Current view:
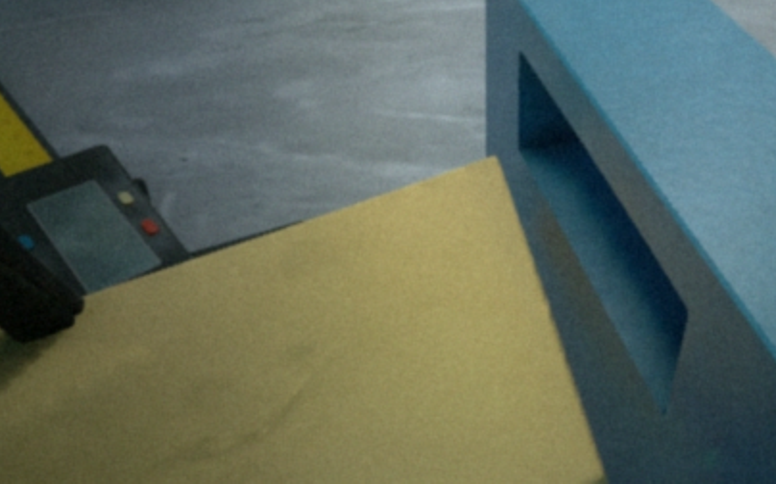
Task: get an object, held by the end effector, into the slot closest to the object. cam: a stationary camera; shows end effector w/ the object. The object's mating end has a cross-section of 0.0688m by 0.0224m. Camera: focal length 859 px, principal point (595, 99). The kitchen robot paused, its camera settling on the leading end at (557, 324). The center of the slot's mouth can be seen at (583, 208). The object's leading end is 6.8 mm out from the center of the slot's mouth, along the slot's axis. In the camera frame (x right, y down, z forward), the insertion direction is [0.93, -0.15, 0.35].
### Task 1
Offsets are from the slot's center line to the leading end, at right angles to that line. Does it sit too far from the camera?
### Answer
Yes.

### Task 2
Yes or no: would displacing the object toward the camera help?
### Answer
Yes

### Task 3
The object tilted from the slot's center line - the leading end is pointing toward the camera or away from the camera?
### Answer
Toward

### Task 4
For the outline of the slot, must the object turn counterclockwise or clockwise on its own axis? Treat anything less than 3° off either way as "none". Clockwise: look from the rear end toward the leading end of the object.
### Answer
none

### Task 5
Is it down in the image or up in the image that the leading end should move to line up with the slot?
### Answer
Up

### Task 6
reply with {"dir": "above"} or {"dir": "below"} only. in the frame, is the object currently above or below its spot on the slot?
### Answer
{"dir": "below"}

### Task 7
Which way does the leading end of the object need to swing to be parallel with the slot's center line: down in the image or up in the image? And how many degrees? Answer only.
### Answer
Down, 6.8°

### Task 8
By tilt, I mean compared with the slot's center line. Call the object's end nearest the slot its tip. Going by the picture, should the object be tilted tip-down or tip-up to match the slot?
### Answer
tip-down
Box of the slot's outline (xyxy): [517, 46, 688, 425]
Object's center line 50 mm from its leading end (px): (249, 437)
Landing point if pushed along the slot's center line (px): (595, 314)
